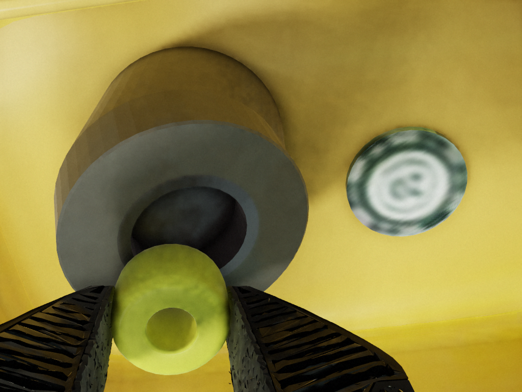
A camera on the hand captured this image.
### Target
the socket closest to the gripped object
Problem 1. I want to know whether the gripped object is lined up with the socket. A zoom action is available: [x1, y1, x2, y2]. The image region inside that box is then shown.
[50, 130, 300, 380]
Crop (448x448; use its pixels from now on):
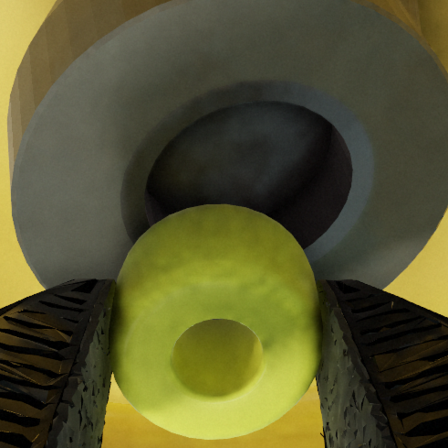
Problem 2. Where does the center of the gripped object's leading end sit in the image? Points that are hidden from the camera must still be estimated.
(216,283)
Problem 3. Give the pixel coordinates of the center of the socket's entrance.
(251,189)
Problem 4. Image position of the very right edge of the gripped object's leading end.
(306,259)
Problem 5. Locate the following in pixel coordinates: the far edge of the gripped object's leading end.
(237,358)
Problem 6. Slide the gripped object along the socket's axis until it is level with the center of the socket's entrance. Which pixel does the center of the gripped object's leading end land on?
(209,257)
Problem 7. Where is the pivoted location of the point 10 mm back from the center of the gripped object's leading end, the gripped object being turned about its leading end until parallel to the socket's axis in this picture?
(229,331)
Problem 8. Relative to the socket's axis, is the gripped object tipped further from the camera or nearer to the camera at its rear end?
Nearer
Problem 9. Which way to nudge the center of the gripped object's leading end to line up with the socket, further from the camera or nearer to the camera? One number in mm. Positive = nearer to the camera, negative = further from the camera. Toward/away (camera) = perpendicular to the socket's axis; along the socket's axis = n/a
9.9
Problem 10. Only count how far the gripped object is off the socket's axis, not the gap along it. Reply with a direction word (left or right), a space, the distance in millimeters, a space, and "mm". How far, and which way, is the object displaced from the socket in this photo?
left 8.6 mm
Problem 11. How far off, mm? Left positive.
8.6 mm
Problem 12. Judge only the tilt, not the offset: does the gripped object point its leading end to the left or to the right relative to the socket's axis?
Right
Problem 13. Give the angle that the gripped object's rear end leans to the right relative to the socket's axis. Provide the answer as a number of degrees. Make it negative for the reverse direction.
-6.6
